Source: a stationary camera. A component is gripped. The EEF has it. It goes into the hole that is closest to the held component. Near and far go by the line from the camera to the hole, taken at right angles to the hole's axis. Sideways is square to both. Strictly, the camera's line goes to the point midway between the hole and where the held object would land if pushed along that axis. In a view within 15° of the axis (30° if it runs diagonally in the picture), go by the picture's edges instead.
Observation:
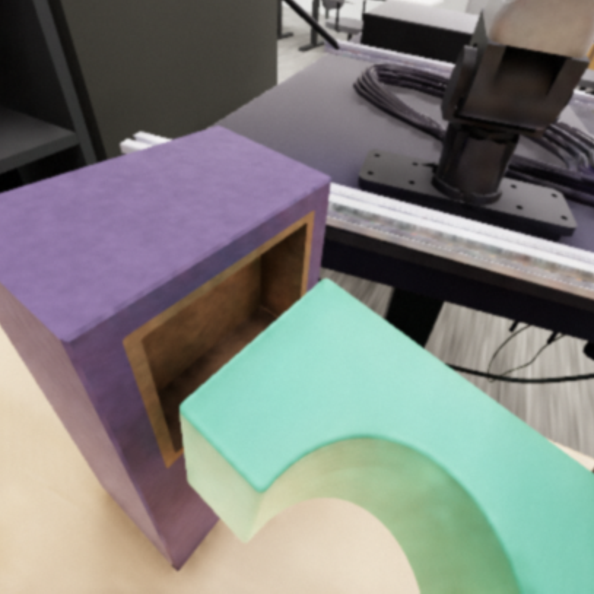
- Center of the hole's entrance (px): x=244, y=333
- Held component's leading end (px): x=257, y=375
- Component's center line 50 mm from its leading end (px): x=464, y=563
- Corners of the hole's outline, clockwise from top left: x=140, y=338, x=307, y=222, x=297, y=331, x=175, y=454
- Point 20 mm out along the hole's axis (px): x=314, y=384
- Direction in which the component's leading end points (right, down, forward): [-0.80, -0.52, 0.30]
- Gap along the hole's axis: 8.5 mm
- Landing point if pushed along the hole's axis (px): x=228, y=353
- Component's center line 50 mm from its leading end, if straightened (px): x=481, y=546

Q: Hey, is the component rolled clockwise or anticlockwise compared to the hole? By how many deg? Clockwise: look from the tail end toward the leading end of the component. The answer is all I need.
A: Anticlockwise, 1°

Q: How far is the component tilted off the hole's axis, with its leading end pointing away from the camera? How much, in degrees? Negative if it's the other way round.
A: -6

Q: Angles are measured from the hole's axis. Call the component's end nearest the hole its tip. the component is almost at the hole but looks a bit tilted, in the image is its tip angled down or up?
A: its tip is angled up.

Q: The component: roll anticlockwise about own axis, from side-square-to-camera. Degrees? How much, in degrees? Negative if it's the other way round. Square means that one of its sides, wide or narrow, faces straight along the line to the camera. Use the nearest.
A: -22
